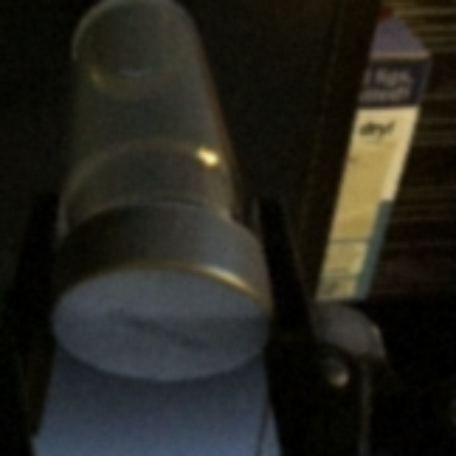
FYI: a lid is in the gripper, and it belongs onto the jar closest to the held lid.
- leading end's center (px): (158, 266)
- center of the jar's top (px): (152, 213)
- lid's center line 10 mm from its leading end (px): (158, 311)
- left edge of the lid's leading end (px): (56, 267)
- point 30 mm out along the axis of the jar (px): (165, 332)
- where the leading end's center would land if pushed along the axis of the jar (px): (153, 214)
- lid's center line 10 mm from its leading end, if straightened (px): (163, 308)

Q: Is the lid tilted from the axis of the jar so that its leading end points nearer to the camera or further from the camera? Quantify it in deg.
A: nearer, 6°

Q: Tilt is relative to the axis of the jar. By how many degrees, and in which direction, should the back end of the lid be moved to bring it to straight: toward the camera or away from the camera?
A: 6°, toward the camera
